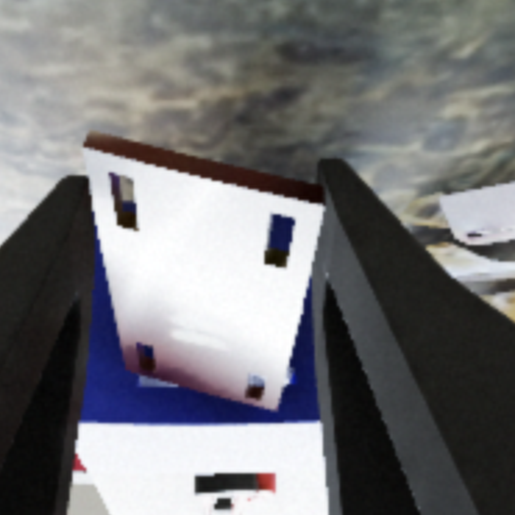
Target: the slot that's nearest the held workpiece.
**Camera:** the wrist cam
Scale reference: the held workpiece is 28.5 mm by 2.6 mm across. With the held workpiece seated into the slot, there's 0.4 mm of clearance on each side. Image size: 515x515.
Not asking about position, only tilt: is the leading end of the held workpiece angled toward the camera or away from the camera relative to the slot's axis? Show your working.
If it were straight, the held workpiece would be seen about 15° from end-on
It's seen about 18° from end-on
Its rear end leans 18 - 15 = 3° away from the camera, so its leading end points toward the camera
Answer: toward

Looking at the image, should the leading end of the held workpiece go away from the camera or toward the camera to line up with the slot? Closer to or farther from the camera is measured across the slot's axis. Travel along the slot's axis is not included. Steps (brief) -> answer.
Leading end at (202, 385), slot at (217, 378)
Gap along the axis ≈ 2.6 mm
Pushed straight in, it lands at (202, 389)
Its miss has a component of 11.8 px toward the camera
Scale that way ≈ 4.91 px/mm
Offset = 11.8 / 4.91 = 2.4 mm
Answer: away

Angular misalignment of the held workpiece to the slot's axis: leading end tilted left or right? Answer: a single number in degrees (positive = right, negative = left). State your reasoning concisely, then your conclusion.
Leading end at (202, 385)
50 mm back along its center line: (203, 277)
If it were straight, that would be at (207, 292)
The difference has a component of 5.0 px left
At about 7.26 px/mm, that's 5.0 / 7.26 = 0.7 mm
Its rear end leans asin(0.7 / 50) = 1° that way, so its leading end points right
Answer: 1

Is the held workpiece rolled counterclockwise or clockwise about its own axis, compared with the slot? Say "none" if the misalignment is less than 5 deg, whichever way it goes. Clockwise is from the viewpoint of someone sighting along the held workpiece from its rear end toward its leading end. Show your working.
Across its leading end, its midline runs from (128, 364) to (278, 404)
Matched to the slot, that would run from (124, 384) to (280, 383)
So it's rolled about 17° clockwise
Answer: clockwise

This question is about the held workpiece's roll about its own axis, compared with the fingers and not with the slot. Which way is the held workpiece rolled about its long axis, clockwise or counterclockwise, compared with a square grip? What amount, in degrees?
16 deg clockwise
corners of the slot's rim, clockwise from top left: (138, 369), (295, 367), (295, 384), (138, 385)
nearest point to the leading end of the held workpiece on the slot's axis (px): (217, 374)
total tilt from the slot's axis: 3 deg
